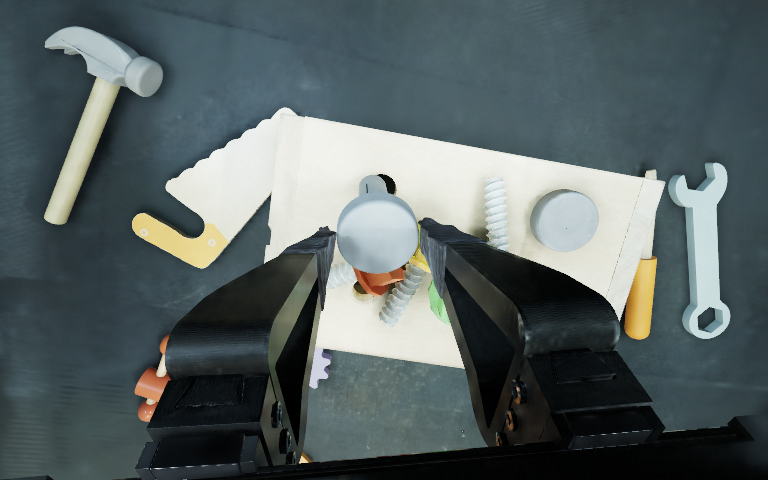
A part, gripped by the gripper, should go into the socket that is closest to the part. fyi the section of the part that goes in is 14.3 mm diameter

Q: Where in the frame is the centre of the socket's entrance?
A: [381, 189]
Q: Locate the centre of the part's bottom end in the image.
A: [372, 187]
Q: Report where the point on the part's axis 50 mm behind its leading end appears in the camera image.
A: [377, 234]
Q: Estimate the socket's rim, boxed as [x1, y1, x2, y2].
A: [365, 173, 396, 204]
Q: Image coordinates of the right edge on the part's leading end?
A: [385, 187]
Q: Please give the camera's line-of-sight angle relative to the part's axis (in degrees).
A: 22°
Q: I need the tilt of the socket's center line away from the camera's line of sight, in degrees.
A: 5°
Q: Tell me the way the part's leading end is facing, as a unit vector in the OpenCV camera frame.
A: [-0.07, -0.50, 0.87]
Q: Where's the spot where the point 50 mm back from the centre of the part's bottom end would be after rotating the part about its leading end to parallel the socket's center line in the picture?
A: [371, 198]
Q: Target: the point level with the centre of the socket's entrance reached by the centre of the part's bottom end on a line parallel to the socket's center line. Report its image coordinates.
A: [372, 186]
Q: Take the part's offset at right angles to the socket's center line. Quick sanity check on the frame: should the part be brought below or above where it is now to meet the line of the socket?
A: Below
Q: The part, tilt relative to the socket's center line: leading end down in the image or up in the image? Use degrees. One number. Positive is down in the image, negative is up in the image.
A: -17
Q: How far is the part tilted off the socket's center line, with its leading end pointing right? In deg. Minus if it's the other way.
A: -3
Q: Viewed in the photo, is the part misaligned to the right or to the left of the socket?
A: Left
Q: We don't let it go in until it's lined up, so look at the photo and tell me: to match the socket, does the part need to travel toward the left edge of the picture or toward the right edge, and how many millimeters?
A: Toward the right edge, 4.7 mm
